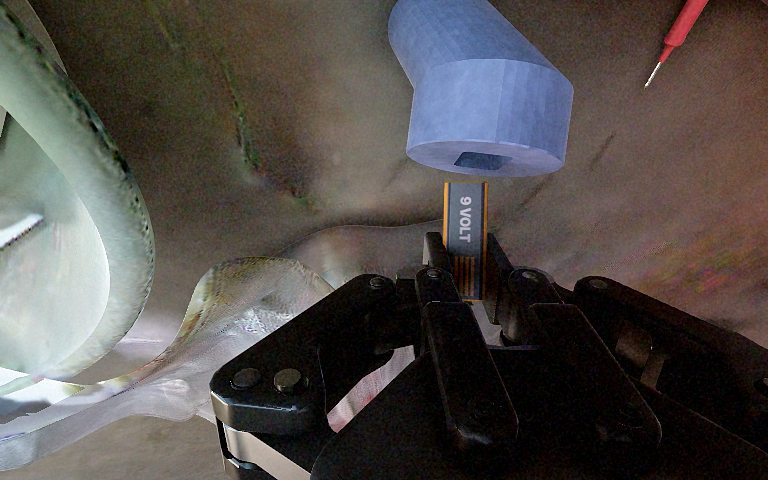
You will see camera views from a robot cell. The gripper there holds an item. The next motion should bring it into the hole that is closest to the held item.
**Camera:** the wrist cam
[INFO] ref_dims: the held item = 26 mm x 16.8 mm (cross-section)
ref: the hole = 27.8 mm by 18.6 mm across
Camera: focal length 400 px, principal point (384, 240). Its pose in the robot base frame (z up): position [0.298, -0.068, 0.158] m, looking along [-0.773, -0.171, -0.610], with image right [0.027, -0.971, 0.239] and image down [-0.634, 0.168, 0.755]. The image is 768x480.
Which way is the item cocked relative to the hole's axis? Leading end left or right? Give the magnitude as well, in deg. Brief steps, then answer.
Leading end at (464, 185)
30 mm back along its center line: (462, 259)
If it were straight, that would be at (455, 259)
The difference has a component of 7.9 px right
At about 2.51 px/mm, that's 7.9 / 2.51 = 3.1 mm
Its back end leans asin(3.1 / 30) = 6° that way, so its leading end points left
Answer: 6° left
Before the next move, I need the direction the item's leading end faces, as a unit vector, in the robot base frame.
[0.63, -0.19, -0.75]
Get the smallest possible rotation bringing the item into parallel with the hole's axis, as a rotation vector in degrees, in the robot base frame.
[-5, -2, -3]
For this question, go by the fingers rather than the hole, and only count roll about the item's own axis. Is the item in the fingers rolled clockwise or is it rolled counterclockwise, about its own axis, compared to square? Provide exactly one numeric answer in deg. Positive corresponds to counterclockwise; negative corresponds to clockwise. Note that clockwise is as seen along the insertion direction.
+8
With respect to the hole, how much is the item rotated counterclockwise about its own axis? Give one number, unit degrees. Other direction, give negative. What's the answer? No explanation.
+7
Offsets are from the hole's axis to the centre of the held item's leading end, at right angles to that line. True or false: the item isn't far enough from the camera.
False
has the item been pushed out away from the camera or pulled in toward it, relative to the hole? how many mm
pushed out away from the camera, 4.1 mm
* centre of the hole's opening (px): (481, 161)
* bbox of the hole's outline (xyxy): [452, 150, 515, 170]
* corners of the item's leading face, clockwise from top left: (443, 180), (489, 180), (482, 190), (443, 190)
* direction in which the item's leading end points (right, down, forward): [0.03, -1.00, 0.01]
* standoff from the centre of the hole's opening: 9.4 mm
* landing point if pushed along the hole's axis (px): (467, 162)
